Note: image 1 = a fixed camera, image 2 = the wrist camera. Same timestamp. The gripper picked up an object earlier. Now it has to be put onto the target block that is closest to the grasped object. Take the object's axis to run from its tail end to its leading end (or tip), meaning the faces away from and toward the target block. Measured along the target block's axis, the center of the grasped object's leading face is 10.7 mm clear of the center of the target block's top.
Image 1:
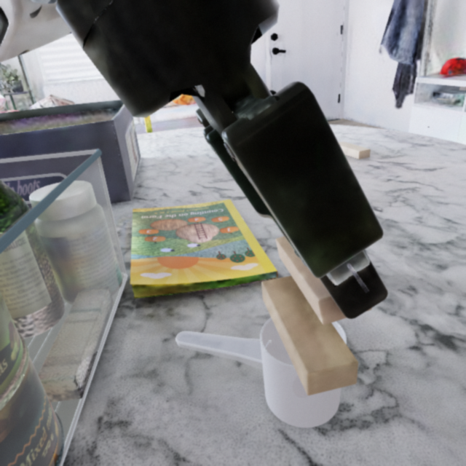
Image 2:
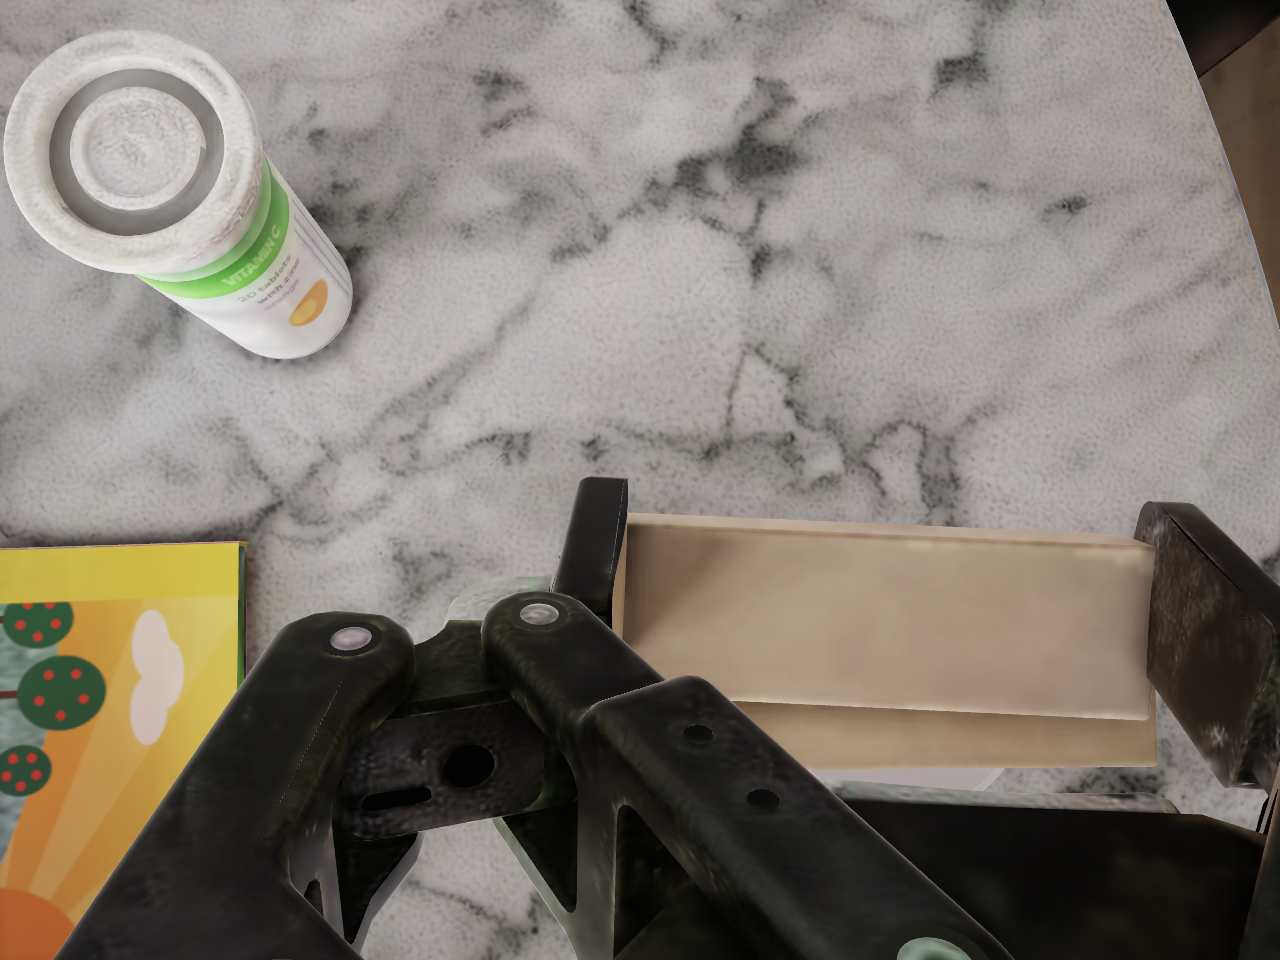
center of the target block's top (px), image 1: [302, 314]
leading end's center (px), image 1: [318, 279]
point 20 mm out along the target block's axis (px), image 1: [302, 283]
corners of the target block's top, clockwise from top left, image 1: [261, 280], [299, 273], [359, 362], [306, 374]
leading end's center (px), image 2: [864, 602]
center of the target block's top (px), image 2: [931, 692]
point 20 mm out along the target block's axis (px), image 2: [977, 708]
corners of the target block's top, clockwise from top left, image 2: [695, 613], [1157, 616], [1162, 770], [695, 772]
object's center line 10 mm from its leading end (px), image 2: [877, 616]
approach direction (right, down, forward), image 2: [-0.07, 0.08, 0.99]
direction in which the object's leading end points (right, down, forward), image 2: [0.03, -0.08, 1.00]
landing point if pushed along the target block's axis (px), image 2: [846, 600]
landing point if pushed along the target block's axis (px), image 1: [317, 295]
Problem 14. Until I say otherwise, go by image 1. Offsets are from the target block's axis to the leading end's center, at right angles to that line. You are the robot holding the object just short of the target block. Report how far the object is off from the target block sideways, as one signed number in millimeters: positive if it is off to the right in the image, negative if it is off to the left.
+8.2 mm
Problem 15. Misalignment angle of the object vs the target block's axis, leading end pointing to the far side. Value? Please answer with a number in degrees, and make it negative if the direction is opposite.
-1
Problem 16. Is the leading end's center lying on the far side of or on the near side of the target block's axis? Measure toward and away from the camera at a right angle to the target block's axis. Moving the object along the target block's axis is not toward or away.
far side
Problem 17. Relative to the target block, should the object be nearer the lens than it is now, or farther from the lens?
Nearer
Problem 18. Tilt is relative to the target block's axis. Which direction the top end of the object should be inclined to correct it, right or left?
It should be inclined to the right.
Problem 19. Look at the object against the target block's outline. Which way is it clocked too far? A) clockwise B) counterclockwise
A
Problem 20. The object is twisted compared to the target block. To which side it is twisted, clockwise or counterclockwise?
Clockwise
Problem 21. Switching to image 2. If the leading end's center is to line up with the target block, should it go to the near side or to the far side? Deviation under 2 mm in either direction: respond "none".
far side
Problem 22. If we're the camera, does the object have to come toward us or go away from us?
away from us
